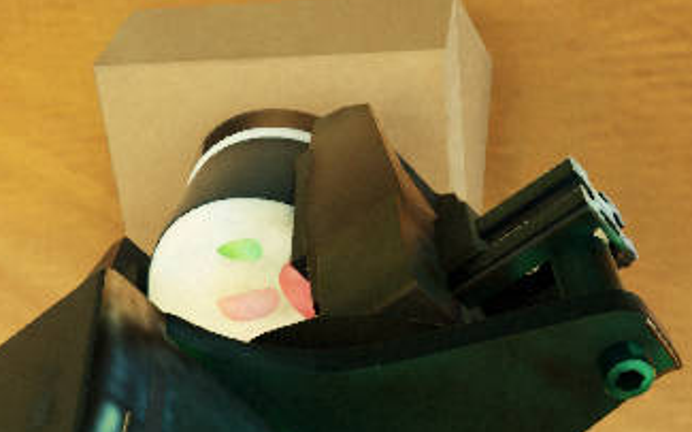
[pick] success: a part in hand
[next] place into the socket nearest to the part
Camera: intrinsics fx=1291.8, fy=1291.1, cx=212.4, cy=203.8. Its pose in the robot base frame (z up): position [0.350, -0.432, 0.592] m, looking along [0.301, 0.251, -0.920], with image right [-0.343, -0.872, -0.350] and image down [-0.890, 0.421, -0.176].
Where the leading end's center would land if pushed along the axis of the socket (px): [293, 207]
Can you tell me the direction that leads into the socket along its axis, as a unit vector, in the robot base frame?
[0.62, -0.18, -0.76]
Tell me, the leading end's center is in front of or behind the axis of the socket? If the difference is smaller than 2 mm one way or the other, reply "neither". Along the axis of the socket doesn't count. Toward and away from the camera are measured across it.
neither
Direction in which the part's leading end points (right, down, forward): [0.17, -0.42, 0.89]
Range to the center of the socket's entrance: 20.7 cm
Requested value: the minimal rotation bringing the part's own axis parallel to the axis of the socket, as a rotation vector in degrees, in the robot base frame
[-4, -3, -2]
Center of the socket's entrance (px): [293, 206]
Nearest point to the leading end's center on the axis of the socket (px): [289, 220]
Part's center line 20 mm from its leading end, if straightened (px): [265, 291]
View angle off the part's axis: 27°
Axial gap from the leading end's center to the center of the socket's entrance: 4 mm
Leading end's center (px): [288, 221]
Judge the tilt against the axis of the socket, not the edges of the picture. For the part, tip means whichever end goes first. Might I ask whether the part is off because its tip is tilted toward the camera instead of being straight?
No
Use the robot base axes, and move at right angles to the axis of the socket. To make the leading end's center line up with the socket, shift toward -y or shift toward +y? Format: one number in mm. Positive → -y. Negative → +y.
0
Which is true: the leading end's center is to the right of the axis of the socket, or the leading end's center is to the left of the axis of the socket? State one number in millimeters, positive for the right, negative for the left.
0
